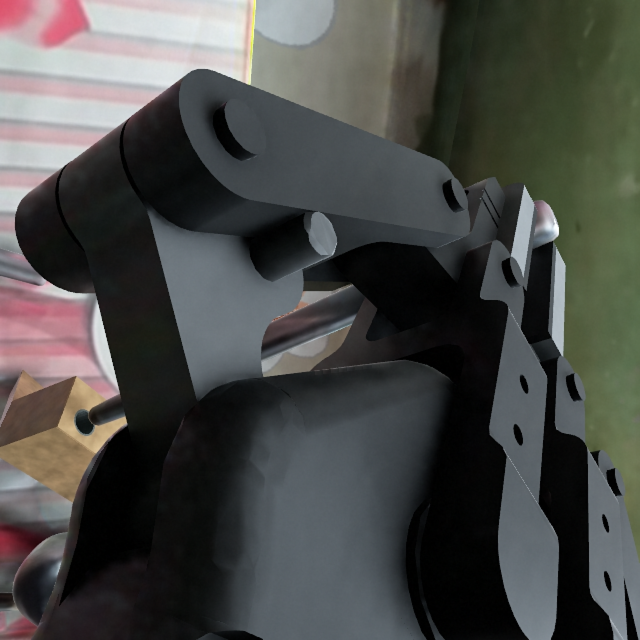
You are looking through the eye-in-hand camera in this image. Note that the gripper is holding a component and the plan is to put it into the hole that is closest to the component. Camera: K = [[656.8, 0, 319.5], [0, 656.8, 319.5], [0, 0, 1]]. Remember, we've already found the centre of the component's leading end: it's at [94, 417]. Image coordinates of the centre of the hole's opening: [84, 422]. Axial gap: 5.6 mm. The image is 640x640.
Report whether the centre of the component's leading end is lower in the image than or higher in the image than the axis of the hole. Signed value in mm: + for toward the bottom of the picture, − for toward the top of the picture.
-0.6

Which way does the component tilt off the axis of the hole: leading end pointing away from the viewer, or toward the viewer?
Away

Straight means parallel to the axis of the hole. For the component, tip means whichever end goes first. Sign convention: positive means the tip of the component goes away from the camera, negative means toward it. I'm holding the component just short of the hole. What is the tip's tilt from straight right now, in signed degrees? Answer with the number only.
6

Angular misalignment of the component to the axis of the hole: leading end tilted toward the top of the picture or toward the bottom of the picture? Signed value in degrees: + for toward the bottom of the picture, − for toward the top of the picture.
+3

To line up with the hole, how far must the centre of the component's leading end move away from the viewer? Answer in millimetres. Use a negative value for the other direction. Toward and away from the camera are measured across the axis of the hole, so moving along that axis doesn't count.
+0.9

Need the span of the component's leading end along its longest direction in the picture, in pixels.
20 px

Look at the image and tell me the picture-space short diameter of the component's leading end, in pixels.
16 px

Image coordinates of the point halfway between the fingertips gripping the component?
[496, 252]

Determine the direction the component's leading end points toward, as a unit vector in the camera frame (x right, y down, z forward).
[-0.81, 0.35, 0.47]

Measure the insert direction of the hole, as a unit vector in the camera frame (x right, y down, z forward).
[-0.87, 0.32, 0.38]

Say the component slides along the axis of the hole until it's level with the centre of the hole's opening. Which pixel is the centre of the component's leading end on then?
[82, 421]

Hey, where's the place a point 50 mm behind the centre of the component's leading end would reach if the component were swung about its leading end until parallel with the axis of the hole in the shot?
[216, 373]
